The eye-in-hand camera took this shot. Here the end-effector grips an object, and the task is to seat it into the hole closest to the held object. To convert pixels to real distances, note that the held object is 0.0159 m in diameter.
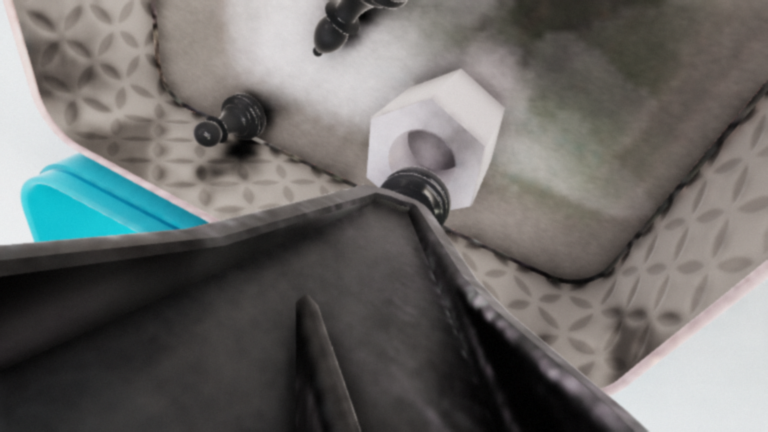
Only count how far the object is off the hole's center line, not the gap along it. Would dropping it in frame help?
No

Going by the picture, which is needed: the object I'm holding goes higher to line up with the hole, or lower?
higher

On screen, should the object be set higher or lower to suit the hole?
higher

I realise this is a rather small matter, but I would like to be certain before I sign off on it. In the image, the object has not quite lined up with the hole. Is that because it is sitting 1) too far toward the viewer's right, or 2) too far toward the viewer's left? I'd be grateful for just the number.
1

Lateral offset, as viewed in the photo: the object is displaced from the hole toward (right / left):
Right
